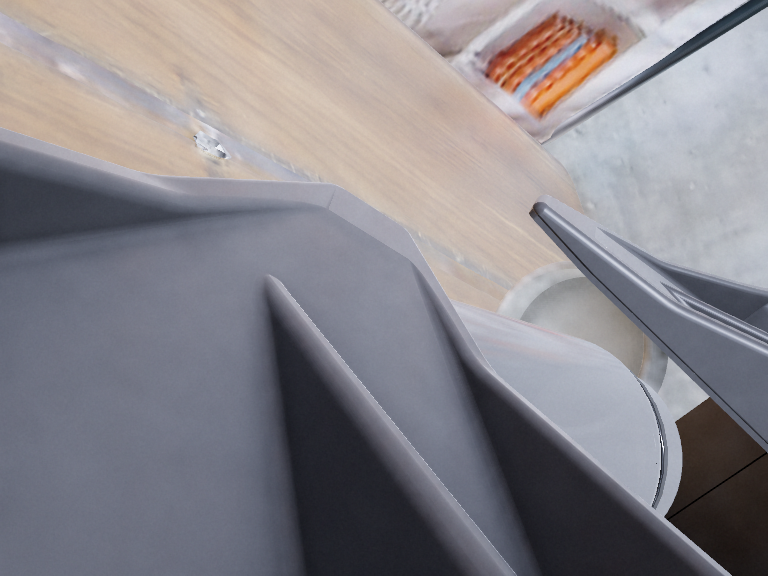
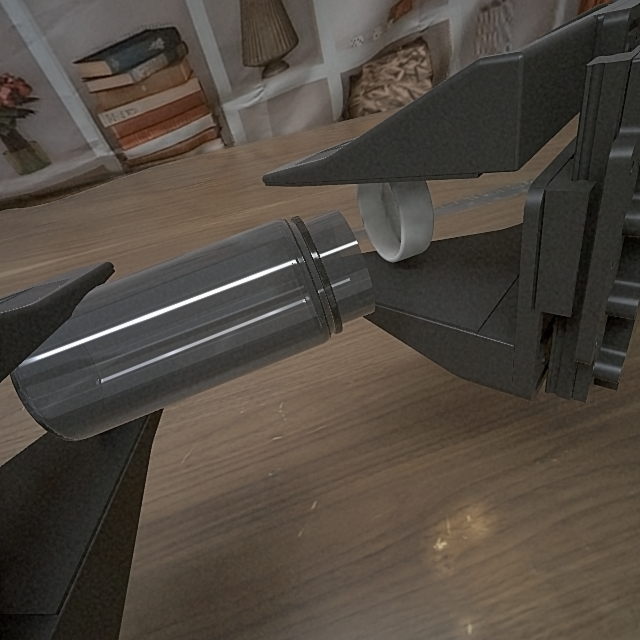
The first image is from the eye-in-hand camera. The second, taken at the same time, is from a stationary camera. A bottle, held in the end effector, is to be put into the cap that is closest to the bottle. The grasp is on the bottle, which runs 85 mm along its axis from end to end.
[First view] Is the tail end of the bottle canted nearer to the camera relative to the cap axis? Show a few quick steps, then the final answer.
If it were straight, the bottle would be seen about 21° from end-on
It's seen about 27° from end-on
Its tail end leans 27 - 21 = 6° further from the camera, so its leading end points nearer to the camera
Final answer: no
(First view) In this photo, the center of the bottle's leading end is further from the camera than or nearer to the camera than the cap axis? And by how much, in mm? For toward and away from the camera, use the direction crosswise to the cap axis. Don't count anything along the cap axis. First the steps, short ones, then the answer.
The first view: leading end at (594, 455), cap at (563, 346)
The second view: leading end at (352, 262), cap at (377, 212)
Let g be the gap along the axis, d the offset away from the first view's camera, and s the offset downward in the first view
s ≈ 18.3 mm
In the first view it looks -10.3 mm out along the axis: 0.41 g + 0.91 d - 0.11 s = -10.3
In the second view it looks 10.2 mm out along the axis: 0.93 g + 0.34 d - 0.13 s = 10.2
Solving: g = 20.2 mm, d = -18.2 mm
Final answer: nearer, 18.2 mm
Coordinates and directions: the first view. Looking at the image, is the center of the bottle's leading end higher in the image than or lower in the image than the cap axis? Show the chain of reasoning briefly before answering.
Leading end at (594, 455), cap at (563, 346)
Gap along the axis ≈ 20.0 mm
Pushed straight in, it lands at (633, 458)
Its miss has a component of 94.5 px toward the bottom of the picture
Scale that way ≈ 5.17 px/mm
Offset = 94.5 / 5.17 = 18.3 mm
Final answer: lower
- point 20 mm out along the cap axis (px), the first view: (520, 331)
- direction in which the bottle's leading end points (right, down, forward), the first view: [0.64, 0.19, 0.74]
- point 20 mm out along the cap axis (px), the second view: (322, 230)
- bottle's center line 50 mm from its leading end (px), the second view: (182, 328)
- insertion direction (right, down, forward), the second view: [0.93, -0.34, 0.16]
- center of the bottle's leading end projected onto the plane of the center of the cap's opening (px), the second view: (416, 239)
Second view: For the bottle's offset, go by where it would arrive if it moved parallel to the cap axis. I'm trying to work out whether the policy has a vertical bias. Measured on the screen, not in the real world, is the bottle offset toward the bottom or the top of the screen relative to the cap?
Bottom
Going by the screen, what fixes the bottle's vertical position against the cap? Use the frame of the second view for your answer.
Bring it higher
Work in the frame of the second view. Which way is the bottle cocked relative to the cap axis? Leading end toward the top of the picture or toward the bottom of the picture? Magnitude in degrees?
up, 2°
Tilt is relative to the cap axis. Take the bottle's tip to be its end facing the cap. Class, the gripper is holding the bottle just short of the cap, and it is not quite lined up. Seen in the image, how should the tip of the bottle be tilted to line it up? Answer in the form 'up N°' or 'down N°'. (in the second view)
down 2°
